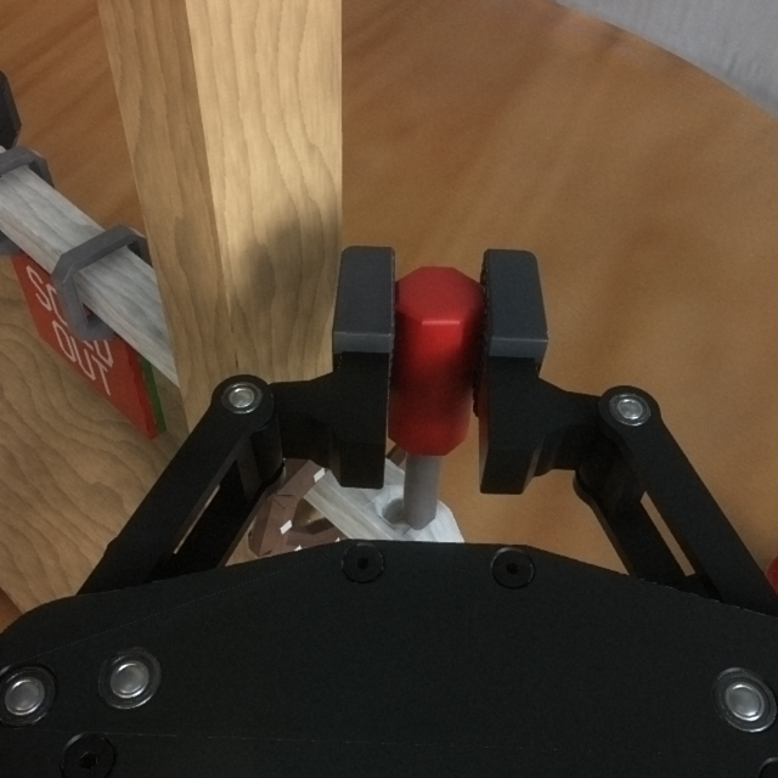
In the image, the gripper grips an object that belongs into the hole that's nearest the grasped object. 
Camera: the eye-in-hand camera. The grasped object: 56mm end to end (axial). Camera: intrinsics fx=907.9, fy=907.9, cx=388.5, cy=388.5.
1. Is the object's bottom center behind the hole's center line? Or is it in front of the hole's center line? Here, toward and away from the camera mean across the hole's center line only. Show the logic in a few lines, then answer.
Bottom at [417, 525], hole at [400, 506]
Gap along the axis ≈ 2.5 mm
Pushed straight in, it lands at [416, 532]
Its miss has a component of 24.5 px toward the viewer
Scale that way ≈ 4.5 px/mm
Offset = 24.5 / 4.5 = 5.4 mm
Final answer: in front
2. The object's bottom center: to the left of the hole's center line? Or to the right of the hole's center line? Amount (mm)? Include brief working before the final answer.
Bottom at [417, 525], hole at [400, 506]
Gap along the axis ≈ 2.5 mm
Pushed straight in, it lands at [416, 532]
Its miss has a component of 19.0 px to the right
Scale that way ≈ 5.27 px/mm
Offset = 19.0 / 5.27 = 3.6 mm
Final answer: right, 3.6 mm
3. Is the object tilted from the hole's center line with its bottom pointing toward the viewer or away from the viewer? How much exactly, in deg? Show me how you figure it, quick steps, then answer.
Bottom at [417, 525]
50 mm back along its center line: [436, 322]
If it were straight, that would be at [438, 340]
The difference has a component of 18.8 px away from the viewer
At about 4.95 px/mm, that's 18.8 / 4.95 = 3.8 mm
Its upper end leans asin(3.8 / 50) = 4° that way, so its bottom points toward the viewer
Final answer: toward, 4 degrees
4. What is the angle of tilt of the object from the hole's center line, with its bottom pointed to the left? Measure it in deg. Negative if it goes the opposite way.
-1
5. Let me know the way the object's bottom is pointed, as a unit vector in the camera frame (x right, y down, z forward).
[-0.03, 0.70, 0.71]
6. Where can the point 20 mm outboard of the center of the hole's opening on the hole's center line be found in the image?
[405, 443]
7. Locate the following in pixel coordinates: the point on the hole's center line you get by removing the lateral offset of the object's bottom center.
[400, 499]
